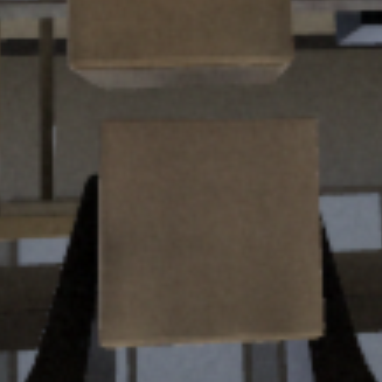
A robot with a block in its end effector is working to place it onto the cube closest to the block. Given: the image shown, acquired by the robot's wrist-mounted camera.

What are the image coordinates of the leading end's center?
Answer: (200, 123)
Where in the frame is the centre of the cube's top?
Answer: (184, 78)
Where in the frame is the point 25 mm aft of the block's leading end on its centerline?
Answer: (201, 295)
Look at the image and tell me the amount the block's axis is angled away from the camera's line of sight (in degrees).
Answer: 87°
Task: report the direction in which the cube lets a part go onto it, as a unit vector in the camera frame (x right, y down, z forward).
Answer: [-0.03, -0.99, 0.13]
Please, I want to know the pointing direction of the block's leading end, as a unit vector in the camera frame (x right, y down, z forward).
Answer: [-0.01, -0.99, 0.13]
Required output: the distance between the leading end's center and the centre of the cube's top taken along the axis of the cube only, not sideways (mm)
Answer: 6.4 mm
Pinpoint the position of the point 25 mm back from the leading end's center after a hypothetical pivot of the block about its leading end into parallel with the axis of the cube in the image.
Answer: (205, 295)
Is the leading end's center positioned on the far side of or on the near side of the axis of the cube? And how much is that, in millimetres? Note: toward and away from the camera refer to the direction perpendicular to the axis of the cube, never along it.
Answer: Hard to tell from this view: somewhere between 1.0 mm to the near side and 18.0 mm to the far side. I'd look again from closer, or from another side.
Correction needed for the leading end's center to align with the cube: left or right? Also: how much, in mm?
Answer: Left, 2.2 mm
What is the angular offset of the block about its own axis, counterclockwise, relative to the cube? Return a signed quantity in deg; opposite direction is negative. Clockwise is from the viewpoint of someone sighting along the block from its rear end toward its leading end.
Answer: -5
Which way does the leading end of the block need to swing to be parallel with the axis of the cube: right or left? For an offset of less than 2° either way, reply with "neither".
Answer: neither
